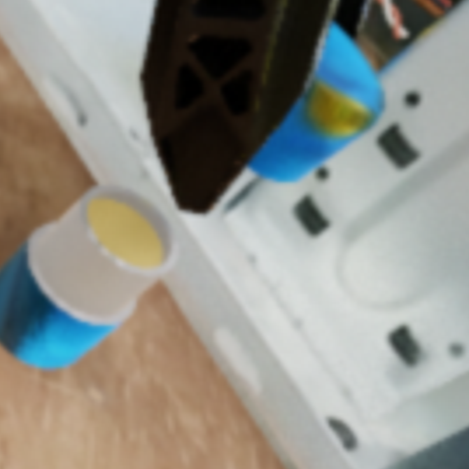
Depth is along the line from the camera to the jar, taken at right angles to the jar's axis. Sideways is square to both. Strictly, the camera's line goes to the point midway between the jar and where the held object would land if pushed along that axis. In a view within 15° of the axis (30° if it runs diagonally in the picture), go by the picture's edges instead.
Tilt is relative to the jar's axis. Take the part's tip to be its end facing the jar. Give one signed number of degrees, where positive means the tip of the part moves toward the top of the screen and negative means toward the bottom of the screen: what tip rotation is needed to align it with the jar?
-4.8
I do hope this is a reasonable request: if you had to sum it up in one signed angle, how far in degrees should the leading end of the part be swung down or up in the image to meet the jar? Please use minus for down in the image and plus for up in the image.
-4.8°
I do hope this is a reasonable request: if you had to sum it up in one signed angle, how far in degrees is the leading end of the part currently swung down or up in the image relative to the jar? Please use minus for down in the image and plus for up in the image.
+4.8°
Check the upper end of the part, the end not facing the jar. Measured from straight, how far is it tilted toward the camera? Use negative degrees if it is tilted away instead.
-7.1°
